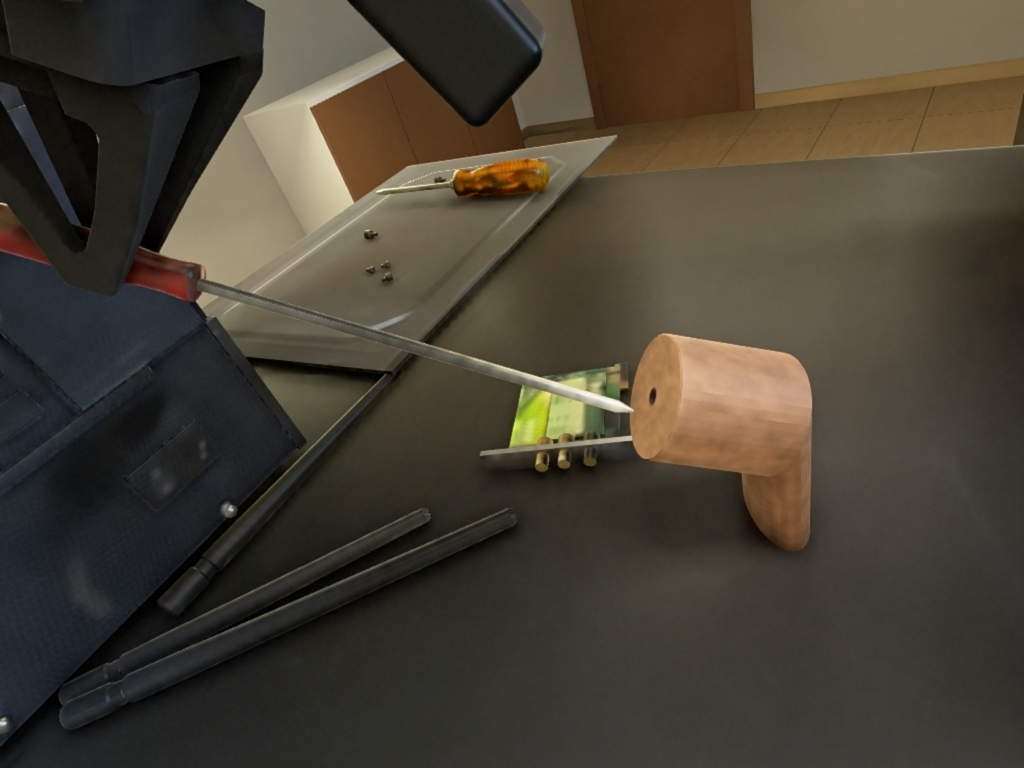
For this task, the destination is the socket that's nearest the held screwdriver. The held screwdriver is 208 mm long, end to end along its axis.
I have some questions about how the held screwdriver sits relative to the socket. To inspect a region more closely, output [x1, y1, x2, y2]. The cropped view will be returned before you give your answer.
[550, 340, 660, 450]
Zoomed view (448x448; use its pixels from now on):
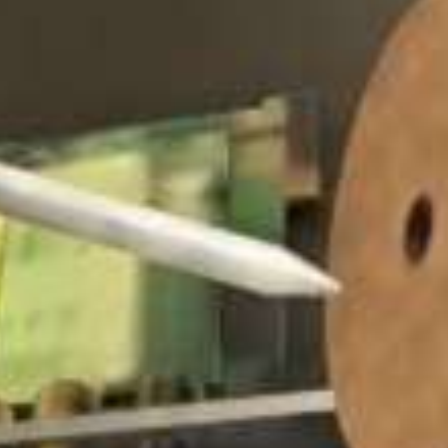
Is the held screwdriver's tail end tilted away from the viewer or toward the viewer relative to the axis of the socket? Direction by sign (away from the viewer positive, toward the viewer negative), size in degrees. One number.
1
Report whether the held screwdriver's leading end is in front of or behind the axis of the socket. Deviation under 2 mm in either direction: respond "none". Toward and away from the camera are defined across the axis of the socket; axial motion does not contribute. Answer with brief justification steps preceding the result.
Leading end at (339, 289), socket at (418, 230)
Gap along the axis ≈ 5.6 mm
Pushed straight in, it lands at (403, 298)
Its miss has a component of 5.0 px away from the viewer
Scale that way ≈ 4.46 px/mm
Offset = 5.0 / 4.46 = 1.1 mm
So: none
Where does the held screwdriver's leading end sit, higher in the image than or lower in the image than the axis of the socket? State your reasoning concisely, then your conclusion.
Leading end at (339, 289), socket at (418, 230)
Gap along the axis ≈ 5.6 mm
Pushed straight in, it lands at (403, 298)
Its miss has a component of 70.2 px toward the bottom of the picture
Scale that way ≈ 11.92 px/mm
Offset = 70.2 / 11.92 = 5.9 mm
So: Lower
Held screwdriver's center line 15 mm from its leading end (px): (171, 240)
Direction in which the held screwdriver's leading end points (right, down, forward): [0.95, 0.28, 0.11]
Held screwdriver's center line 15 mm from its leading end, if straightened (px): (167, 265)
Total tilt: 8 degrees
